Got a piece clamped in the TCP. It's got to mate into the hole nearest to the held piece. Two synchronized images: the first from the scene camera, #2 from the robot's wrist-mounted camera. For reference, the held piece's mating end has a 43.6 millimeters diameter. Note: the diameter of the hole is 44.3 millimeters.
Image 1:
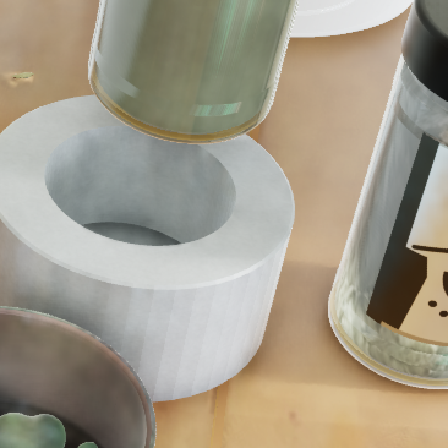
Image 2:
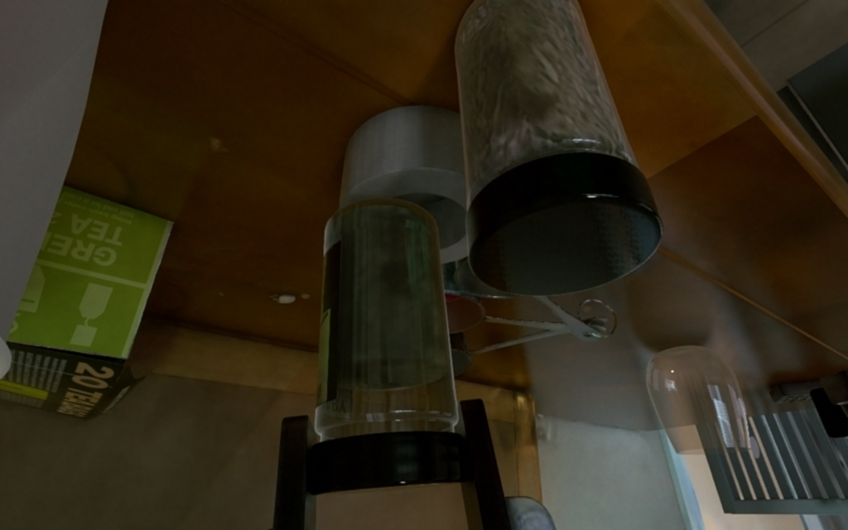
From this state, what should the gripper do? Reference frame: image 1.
Tilt the piece's back end 4° to the far side, pivoting on its leading end. Move the piece 5 mm left and 21 mm to the near side. Then slide it straight in.
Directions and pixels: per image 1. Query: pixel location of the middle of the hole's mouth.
(140, 183)
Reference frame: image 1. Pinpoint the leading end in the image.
(179, 87)
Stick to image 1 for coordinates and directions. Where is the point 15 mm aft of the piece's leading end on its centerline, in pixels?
(190, 35)
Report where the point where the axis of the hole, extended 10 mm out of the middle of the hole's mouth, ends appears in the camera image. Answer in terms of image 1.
(147, 148)
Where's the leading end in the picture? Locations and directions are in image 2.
(382, 230)
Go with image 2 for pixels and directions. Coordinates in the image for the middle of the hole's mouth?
(420, 225)
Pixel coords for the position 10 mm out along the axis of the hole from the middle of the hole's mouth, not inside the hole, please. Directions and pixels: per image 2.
(420, 244)
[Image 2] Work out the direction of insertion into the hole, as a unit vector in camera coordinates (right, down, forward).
[-0.01, -0.86, 0.51]
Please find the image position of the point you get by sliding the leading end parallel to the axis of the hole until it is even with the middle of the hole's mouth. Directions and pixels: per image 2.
(383, 203)
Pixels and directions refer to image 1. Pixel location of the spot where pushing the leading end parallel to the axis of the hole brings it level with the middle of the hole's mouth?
(170, 134)
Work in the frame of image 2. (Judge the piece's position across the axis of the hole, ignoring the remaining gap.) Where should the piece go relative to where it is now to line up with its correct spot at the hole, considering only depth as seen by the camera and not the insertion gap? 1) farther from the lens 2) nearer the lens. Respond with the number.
1
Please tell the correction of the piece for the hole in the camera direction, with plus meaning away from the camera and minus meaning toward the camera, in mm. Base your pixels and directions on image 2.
+15 mm
